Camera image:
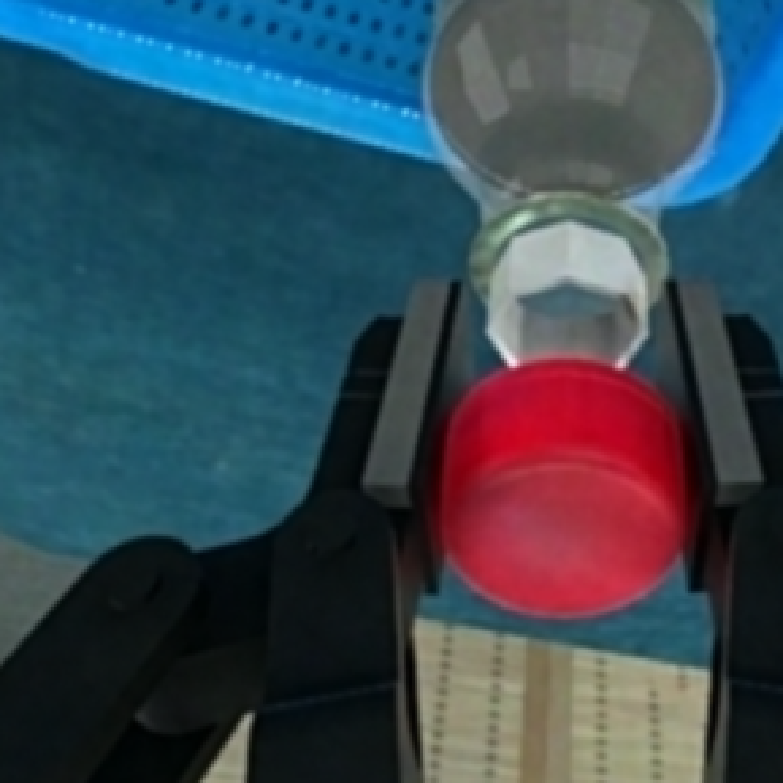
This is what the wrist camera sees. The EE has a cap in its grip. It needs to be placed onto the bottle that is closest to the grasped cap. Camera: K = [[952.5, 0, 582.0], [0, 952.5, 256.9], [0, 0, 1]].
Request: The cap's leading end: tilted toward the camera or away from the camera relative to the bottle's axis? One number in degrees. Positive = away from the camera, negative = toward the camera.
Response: 13

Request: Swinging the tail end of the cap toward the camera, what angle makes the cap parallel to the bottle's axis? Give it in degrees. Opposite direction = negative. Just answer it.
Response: -13

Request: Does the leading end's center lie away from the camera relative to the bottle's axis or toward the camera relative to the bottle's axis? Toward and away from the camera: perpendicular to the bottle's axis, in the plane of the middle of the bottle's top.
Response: toward

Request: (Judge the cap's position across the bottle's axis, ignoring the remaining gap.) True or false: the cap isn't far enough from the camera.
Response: True

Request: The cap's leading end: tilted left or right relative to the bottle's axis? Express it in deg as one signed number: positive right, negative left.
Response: -1

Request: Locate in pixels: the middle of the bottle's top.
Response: (567, 333)

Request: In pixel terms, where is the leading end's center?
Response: (564, 449)

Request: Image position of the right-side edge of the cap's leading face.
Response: (680, 450)

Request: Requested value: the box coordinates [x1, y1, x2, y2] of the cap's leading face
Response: [447, 356, 680, 531]

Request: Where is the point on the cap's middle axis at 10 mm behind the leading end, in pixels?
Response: (563, 505)

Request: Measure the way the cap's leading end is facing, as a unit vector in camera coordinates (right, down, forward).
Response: [-0.01, -0.52, 0.85]

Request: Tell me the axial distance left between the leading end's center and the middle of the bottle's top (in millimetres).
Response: 27 mm

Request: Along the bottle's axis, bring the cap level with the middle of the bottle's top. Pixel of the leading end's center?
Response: (567, 302)

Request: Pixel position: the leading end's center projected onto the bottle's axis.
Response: (563, 479)
